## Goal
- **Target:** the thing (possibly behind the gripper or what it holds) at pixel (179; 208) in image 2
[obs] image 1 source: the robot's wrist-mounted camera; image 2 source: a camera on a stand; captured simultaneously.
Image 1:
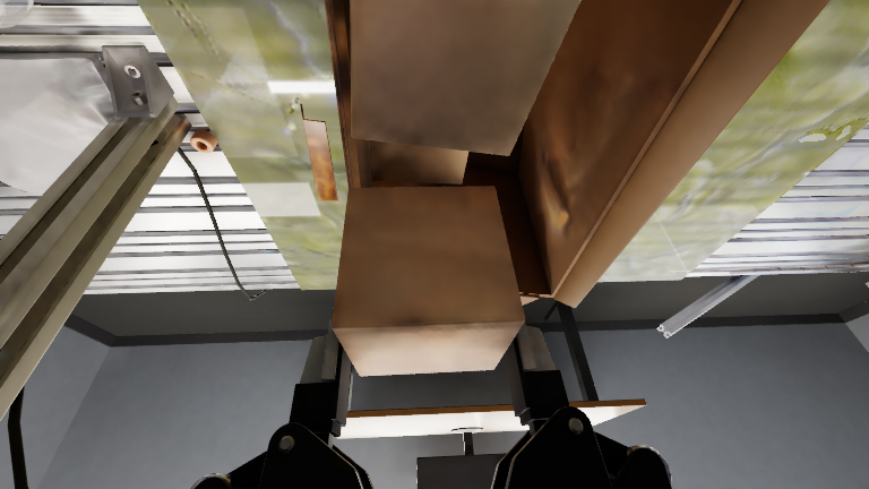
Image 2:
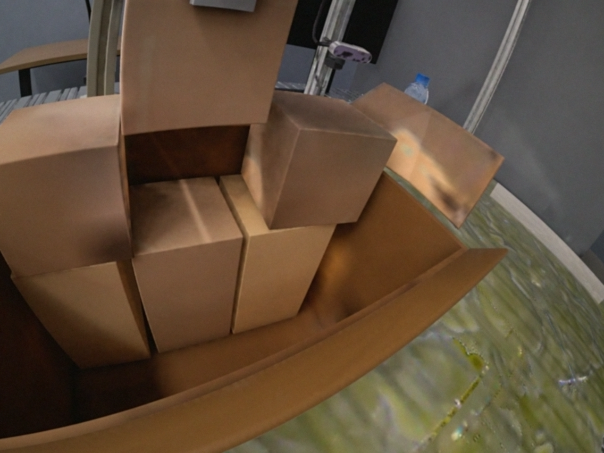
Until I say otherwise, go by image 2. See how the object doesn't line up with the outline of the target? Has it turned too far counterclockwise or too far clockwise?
counterclockwise
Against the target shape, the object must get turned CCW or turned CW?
CW
